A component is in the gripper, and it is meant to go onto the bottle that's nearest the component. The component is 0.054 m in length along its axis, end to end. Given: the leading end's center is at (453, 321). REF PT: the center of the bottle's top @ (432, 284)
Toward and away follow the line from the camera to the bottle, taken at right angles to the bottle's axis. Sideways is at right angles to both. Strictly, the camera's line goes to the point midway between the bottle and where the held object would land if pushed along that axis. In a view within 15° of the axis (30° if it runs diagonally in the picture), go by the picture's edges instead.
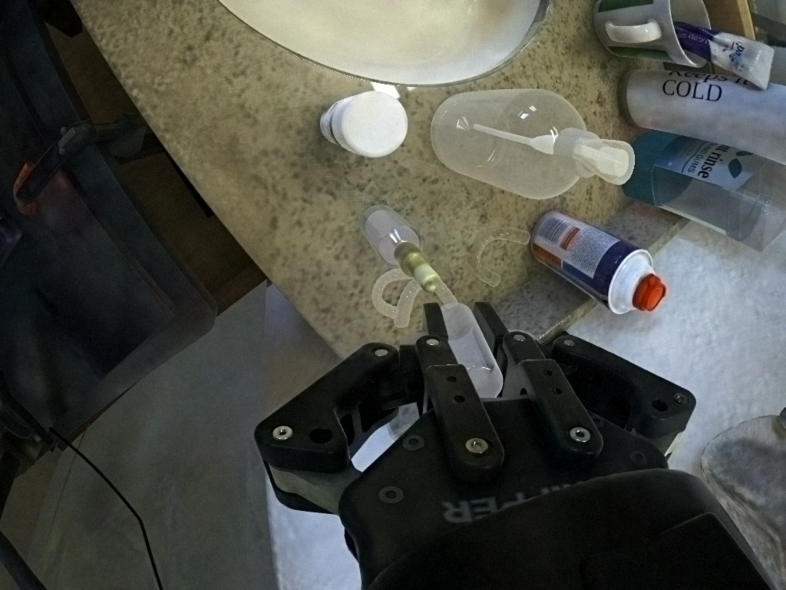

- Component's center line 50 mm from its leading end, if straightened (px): (503, 386)
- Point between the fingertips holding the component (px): (454, 321)

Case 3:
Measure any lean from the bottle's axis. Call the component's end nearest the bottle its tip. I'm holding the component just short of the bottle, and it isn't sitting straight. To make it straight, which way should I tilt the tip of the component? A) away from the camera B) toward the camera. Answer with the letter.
B
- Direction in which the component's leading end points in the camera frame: [-0.02, -0.37, 0.93]

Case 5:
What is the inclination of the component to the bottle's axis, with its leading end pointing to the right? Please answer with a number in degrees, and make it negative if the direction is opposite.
+8
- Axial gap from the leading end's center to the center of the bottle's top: 34 mm
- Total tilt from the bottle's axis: 16°
